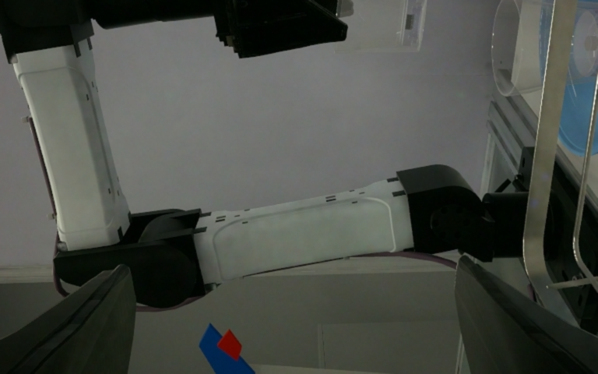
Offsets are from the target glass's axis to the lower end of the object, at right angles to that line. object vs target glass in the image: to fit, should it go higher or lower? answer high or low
low
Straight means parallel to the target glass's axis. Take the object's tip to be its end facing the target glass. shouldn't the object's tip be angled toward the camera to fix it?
no
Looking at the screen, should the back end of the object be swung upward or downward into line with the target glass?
downward
